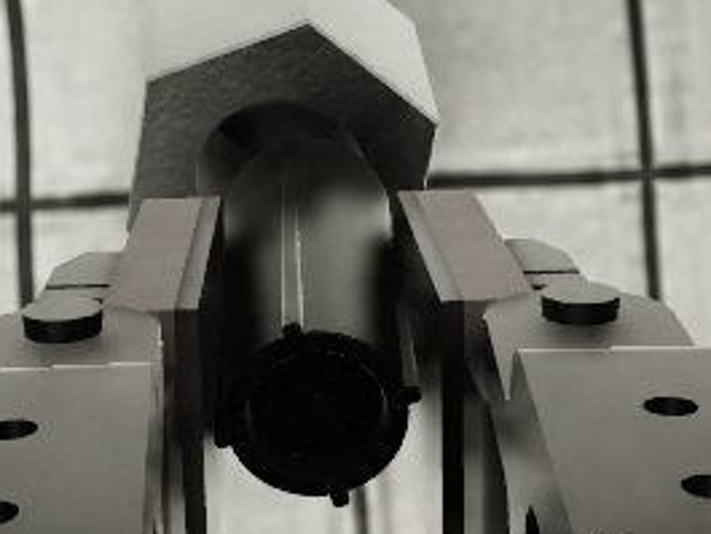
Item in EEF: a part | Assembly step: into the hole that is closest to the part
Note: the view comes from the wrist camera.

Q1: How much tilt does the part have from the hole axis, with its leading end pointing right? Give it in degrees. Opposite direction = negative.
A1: 0
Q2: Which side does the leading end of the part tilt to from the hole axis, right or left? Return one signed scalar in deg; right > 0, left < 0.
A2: 0
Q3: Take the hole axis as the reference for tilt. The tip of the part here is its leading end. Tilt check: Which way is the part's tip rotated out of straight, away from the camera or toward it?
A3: The tip is rotated 5° away from the camera.
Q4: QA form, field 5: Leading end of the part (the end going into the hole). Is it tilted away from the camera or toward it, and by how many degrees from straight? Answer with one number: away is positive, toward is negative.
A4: 5°
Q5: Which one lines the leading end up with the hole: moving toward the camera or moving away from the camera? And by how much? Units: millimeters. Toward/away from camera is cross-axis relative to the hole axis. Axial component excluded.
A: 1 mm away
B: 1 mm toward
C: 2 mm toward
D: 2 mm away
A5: C
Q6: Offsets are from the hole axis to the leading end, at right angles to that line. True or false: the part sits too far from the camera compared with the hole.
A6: True
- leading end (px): (306, 215)
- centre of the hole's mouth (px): (280, 179)
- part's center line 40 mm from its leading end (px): (316, 408)
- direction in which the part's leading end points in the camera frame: [-0.05, -0.37, 0.93]
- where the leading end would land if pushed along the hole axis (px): (305, 200)
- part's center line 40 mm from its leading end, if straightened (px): (322, 446)
